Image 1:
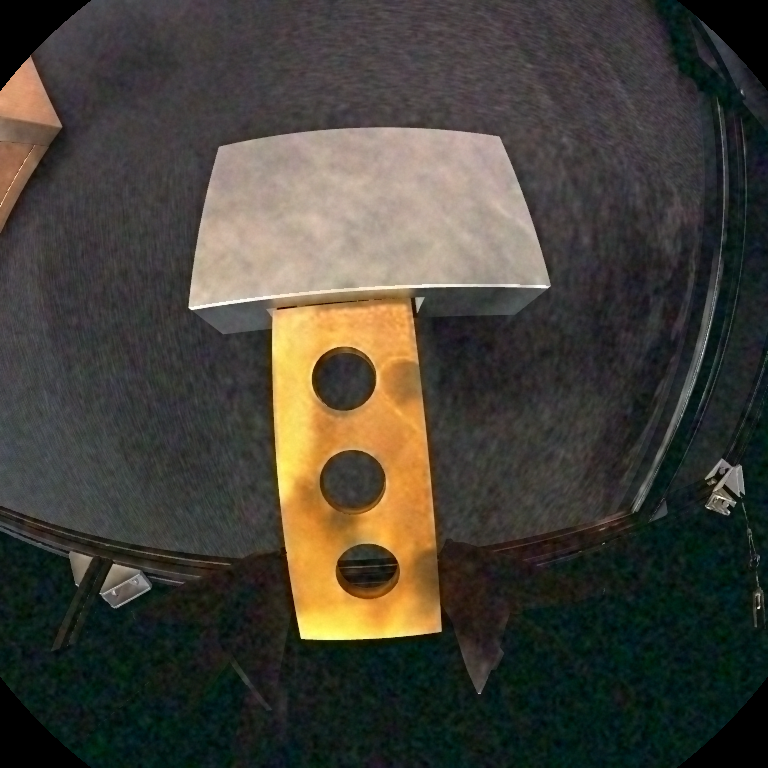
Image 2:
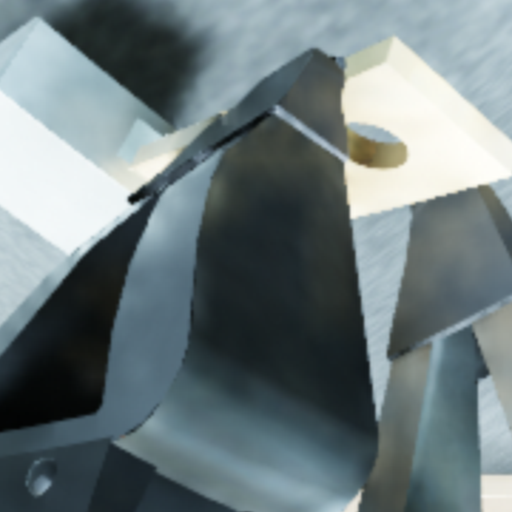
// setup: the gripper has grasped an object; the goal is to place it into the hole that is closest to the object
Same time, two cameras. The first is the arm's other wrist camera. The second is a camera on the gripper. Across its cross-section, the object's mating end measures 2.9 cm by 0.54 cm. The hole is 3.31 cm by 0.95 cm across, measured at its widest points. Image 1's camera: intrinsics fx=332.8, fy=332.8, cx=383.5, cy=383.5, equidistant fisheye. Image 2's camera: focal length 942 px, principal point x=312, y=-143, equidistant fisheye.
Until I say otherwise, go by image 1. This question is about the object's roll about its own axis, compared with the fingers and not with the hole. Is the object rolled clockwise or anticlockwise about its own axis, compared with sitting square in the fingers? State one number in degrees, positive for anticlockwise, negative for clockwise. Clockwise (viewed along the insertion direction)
+1
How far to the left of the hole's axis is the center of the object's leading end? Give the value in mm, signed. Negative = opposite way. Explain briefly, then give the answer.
Leading end at x=341, y=306, hole at x=345, y=309
Gap along the axis ≈ 0.3 mm
Pushed straight in, it lands at x=341, y=305
Its miss has a component of 3.7 px to the left
Scale that way ≈ 4.69 px/mm
Offset = 3.7 / 4.69 = 0.8 mm
So: +0.8
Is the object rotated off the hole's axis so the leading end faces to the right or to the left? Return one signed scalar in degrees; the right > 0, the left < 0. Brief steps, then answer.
Leading end at x=341, y=306
50 mm back along its center line: x=360, y=549
If it were straight, that would be at x=361, y=549
The difference has a component of 1.2 px to the left
At about 4.99 px/mm, that's 1.2 / 4.99 = 0.2 mm
Its rear end leans asin(0.2 / 50) = 0° that way
So: 0
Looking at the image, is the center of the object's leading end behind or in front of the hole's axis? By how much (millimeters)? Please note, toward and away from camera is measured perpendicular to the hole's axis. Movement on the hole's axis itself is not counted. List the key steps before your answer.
Image 1: leading end at x=341, y=306, hole at x=345, y=309
Image 2: leading end at x=188, y=197, hole at x=190, y=183
Let g be the gap along the axis, d the offset away from image 1's camera, and s the offset to the right in image 1
s ≈ -0.8 mm
In image 1 it looks -0.8 mm out along the axis: 0.93 g + 0.36 d = -0.8
In image 2 it looks 2.5 mm across the axis (down is positive): -0.62 d - 0.78 s = 2.5
Solving: g = 0.3 mm, d = -3.0 mm
So: in front, 3.0 mm
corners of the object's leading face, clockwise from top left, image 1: x=272, y=308, x=410, y=297, x=407, y=306, x=279, y=316
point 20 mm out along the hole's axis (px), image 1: x=352, y=401
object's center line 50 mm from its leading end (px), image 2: x=360, y=142
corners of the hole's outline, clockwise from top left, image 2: x=137, y=117, x=258, y=208, x=242, y=246, x=117, y=154
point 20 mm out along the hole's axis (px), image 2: x=249, y=164
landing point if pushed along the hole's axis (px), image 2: x=187, y=197
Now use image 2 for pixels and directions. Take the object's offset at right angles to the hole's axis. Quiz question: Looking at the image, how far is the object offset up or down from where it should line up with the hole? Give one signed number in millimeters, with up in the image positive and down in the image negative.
-2.5 mm
